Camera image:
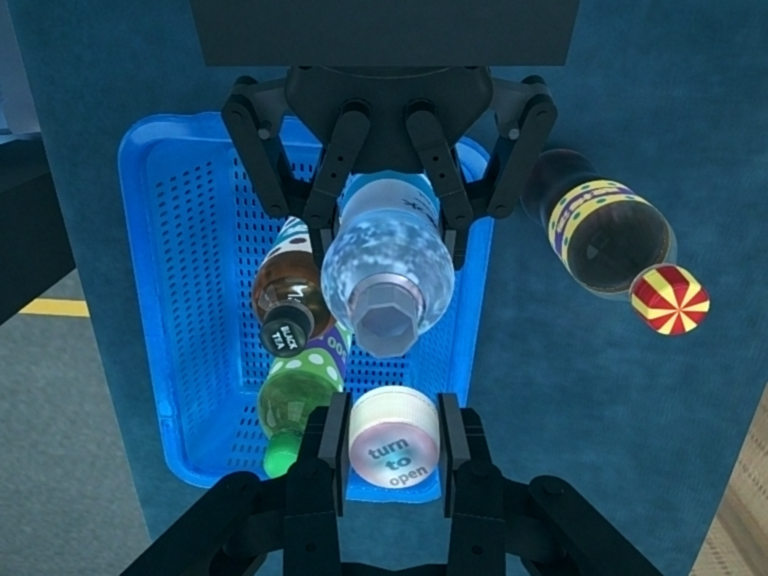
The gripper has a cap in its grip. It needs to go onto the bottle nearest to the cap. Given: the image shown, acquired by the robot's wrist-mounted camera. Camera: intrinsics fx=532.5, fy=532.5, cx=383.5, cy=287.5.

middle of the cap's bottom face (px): (394, 421)
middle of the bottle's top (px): (385, 331)
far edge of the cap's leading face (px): (393, 455)
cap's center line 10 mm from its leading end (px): (394, 441)
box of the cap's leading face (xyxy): [349, 385, 438, 455]
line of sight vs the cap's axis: 40°
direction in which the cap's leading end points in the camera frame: [0.02, -0.44, 0.90]

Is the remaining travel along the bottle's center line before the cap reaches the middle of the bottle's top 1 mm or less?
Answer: no
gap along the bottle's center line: 29.1 mm
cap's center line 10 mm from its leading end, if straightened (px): (394, 442)
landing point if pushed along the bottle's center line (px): (394, 372)

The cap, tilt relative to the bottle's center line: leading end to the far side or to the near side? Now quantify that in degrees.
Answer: 0°

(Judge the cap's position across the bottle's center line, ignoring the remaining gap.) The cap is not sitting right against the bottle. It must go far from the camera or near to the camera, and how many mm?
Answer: Near to the camera, by 18.9 mm.

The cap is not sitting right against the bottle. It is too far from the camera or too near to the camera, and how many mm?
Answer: Too far from the camera, by 18.9 mm.
